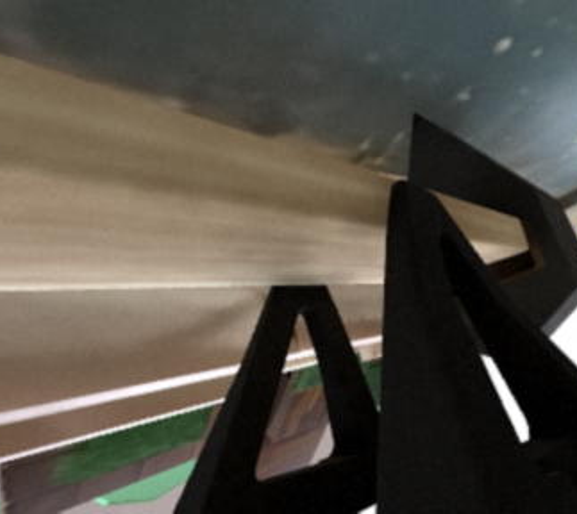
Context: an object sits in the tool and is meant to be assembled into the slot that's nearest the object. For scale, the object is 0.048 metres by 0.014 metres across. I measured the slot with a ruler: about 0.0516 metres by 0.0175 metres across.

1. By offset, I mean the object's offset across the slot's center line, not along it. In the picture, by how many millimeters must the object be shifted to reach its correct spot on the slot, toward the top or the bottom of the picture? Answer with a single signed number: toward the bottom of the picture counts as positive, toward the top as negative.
+7 mm
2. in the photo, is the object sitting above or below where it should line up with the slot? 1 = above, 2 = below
1
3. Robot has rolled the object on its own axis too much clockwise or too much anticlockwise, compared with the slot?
clockwise
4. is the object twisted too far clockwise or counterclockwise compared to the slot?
clockwise
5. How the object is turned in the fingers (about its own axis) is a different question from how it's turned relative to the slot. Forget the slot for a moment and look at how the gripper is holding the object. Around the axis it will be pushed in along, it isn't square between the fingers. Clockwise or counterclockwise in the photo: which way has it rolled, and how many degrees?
clockwise, 5 degrees
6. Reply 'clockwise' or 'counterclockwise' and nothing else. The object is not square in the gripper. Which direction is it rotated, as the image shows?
clockwise
